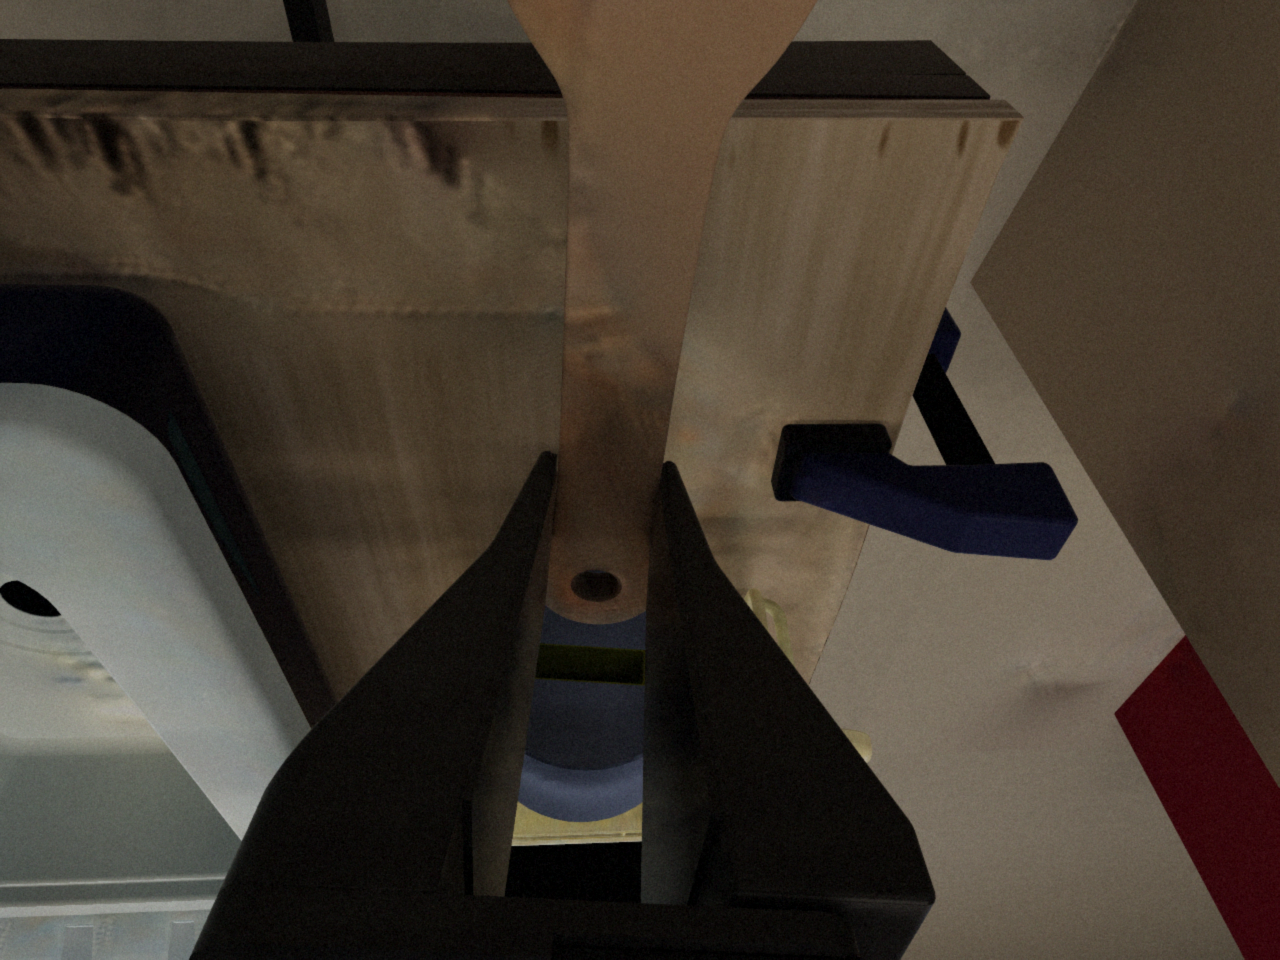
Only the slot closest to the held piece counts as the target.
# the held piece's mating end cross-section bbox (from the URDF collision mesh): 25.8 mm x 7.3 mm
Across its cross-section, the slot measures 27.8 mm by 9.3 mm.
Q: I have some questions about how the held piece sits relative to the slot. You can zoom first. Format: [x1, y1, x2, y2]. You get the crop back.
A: [290, 280, 840, 830]
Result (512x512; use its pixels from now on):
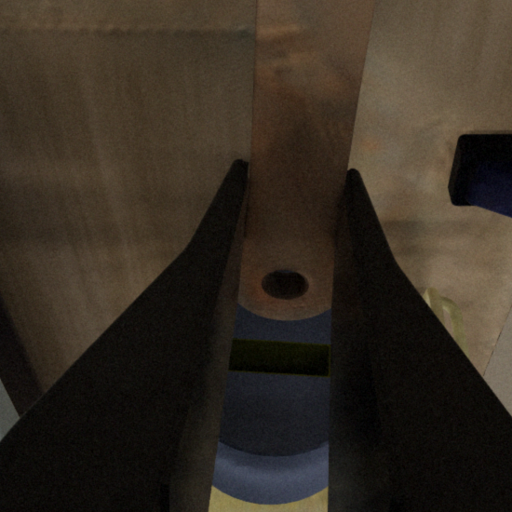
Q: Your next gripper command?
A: Shift the held piece 6.2 mm away from the camera. Then push it straight in.
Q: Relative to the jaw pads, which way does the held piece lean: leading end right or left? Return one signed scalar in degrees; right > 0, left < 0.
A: 0
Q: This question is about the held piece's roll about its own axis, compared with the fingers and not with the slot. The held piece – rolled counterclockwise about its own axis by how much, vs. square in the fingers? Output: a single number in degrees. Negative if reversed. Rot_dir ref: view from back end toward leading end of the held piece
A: 0
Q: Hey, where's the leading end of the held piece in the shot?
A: (282, 308)
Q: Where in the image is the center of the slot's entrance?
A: (276, 357)
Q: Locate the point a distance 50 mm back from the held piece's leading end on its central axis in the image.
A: (301, 140)
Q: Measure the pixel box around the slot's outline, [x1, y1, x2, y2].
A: [221, 338, 329, 376]
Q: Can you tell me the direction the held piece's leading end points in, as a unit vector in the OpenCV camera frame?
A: [-0.11, 0.72, 0.69]
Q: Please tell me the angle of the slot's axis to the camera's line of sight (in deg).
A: 32 degrees
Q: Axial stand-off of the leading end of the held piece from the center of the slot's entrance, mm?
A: 30.4 mm
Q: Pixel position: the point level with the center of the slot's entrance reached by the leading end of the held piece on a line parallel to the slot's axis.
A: (276, 378)
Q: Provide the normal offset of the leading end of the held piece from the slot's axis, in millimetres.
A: 6.2 mm
